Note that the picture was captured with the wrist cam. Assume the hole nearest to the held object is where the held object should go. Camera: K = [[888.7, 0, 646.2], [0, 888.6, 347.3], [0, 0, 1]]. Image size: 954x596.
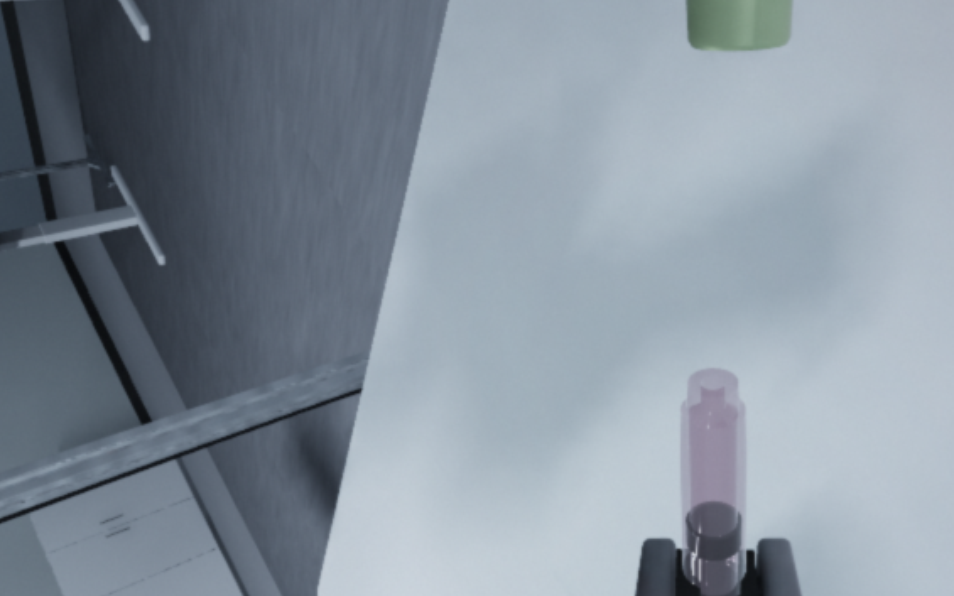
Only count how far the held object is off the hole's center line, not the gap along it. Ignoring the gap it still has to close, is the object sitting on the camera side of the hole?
No
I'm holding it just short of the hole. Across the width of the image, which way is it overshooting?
To the left.
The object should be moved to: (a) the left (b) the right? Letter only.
b
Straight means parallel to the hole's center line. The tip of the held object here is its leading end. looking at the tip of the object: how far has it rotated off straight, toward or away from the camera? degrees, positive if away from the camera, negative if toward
-6°
